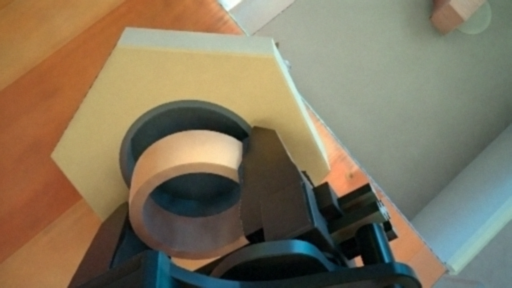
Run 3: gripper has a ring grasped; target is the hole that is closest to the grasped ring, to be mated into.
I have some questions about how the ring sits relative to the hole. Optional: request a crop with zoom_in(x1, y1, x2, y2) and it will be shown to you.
zoom_in(60, 30, 310, 280)
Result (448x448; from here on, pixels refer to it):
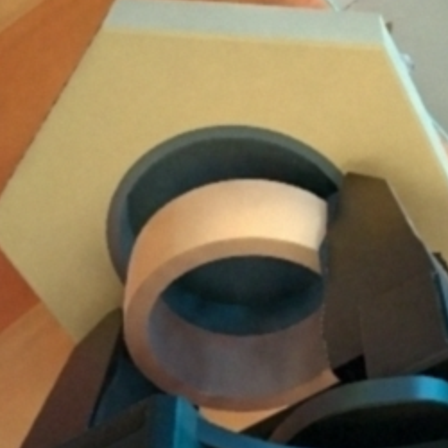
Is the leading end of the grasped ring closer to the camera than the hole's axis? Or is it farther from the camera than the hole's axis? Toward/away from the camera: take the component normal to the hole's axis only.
farther
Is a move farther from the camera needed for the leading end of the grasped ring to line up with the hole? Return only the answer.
no
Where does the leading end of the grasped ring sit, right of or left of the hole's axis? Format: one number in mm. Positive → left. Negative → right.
-2
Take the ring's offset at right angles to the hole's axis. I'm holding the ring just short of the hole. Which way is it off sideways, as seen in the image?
Right.
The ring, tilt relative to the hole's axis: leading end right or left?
left
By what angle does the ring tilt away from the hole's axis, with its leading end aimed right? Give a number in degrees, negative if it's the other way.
-5
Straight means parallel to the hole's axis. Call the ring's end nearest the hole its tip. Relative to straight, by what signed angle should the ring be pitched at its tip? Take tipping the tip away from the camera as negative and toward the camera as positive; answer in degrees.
-6°
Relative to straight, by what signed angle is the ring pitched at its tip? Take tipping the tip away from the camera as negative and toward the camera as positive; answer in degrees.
+6°
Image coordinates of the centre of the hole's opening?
(237, 242)
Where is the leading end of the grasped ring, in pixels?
(247, 270)
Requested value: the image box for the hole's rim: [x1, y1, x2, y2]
[118, 137, 354, 334]
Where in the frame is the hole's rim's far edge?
(227, 334)
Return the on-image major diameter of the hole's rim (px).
236 px
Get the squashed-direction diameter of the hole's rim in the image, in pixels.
196 px
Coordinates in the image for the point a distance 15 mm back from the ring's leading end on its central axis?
(249, 331)
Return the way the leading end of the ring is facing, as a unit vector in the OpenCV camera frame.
[-0.11, -0.61, 0.78]
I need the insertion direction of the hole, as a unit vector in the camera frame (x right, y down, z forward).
[-0.03, -0.51, 0.86]
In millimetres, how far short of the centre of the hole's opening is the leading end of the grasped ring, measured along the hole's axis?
5 mm
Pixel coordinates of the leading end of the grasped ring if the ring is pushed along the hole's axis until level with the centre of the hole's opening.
(248, 253)
